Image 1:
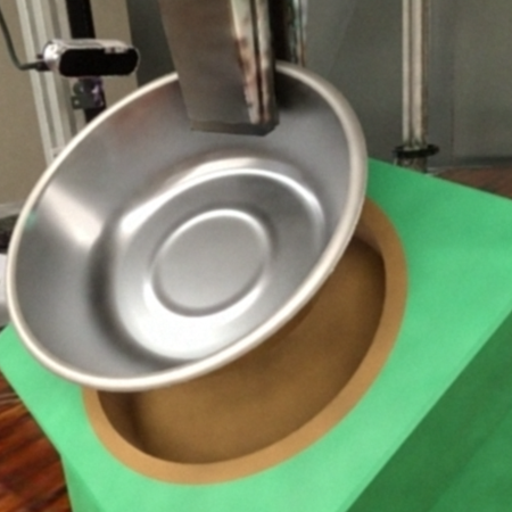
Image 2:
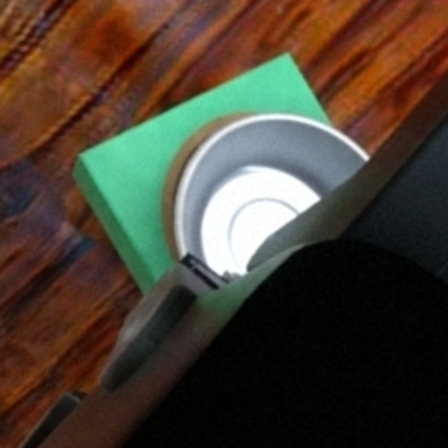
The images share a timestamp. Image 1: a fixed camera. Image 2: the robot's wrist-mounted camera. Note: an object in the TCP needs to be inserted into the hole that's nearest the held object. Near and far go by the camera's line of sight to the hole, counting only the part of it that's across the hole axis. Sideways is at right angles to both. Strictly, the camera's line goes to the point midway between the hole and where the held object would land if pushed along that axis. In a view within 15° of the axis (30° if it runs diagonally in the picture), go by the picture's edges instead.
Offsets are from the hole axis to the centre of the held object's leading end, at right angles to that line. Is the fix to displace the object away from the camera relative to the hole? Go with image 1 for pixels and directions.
No

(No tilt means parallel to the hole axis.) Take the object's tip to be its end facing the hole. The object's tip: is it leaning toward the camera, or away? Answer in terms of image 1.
away

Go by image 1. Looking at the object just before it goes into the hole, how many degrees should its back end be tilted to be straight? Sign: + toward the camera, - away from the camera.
-7°

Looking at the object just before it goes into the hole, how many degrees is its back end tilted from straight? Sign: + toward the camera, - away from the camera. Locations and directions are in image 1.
+7°
